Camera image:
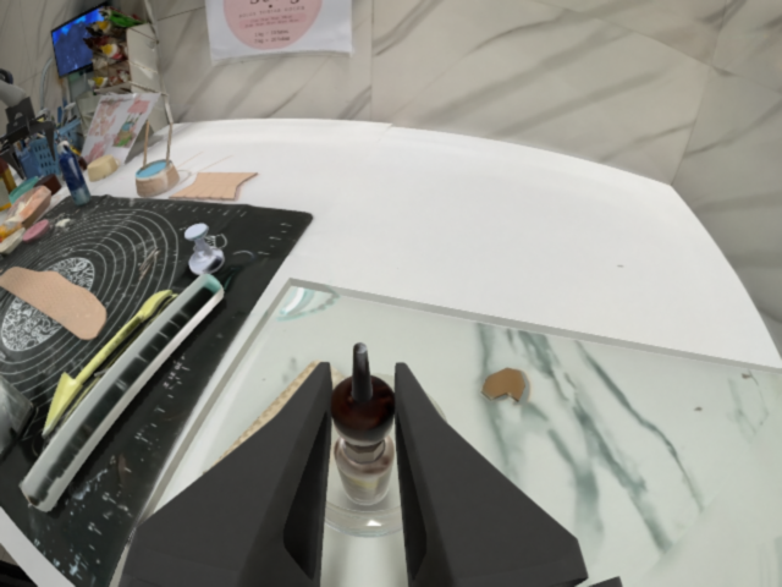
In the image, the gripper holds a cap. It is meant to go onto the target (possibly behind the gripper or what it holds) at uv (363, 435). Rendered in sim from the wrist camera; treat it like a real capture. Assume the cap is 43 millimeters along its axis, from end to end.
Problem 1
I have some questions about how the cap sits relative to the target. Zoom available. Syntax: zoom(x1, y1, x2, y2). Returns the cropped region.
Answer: zoom(270, 320, 460, 510)
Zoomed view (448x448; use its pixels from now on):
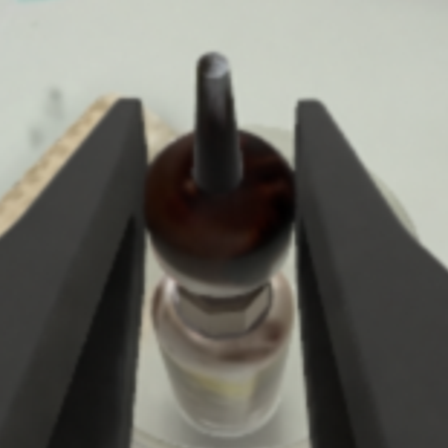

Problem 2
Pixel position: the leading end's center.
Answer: (221, 235)

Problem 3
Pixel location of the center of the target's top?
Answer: (221, 271)

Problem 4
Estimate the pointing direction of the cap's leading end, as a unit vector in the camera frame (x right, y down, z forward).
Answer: [-0.04, 0.70, 0.71]

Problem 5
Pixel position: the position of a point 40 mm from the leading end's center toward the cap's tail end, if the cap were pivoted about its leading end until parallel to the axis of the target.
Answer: (212, 71)

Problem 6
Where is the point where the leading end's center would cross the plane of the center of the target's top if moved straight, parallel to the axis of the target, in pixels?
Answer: (224, 279)

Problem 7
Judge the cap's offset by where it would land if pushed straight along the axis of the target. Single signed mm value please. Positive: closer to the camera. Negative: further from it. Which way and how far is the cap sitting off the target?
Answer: 1.6

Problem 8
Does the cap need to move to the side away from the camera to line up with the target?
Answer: Yes

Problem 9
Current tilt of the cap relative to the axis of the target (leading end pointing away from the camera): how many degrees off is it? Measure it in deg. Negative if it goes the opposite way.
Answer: +1
